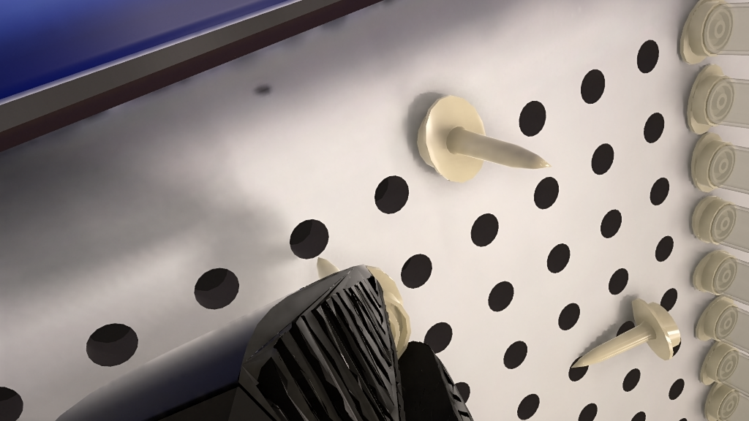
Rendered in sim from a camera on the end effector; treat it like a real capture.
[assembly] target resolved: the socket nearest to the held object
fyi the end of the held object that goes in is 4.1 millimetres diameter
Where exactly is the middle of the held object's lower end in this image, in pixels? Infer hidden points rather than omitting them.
(318, 257)

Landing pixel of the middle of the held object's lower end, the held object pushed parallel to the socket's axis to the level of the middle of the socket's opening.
(312, 251)

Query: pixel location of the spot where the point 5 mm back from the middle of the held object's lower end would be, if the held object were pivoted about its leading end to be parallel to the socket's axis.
(326, 264)

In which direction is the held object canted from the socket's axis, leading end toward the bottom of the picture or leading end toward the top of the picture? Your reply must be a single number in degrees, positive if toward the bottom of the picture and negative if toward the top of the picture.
-1

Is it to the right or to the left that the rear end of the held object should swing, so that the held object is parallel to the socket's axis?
right

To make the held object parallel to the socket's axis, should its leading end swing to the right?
no

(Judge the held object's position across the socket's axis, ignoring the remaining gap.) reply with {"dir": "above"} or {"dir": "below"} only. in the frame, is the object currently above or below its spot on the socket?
{"dir": "below"}

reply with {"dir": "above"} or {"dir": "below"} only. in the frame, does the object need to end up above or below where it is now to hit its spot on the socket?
{"dir": "above"}

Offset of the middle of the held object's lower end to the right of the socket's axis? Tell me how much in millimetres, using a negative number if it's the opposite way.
0.5

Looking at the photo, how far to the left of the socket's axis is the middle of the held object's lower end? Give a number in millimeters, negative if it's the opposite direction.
-0.5

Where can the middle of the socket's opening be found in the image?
(309, 239)

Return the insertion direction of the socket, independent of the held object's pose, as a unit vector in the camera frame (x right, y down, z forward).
[-0.47, -0.27, 0.84]
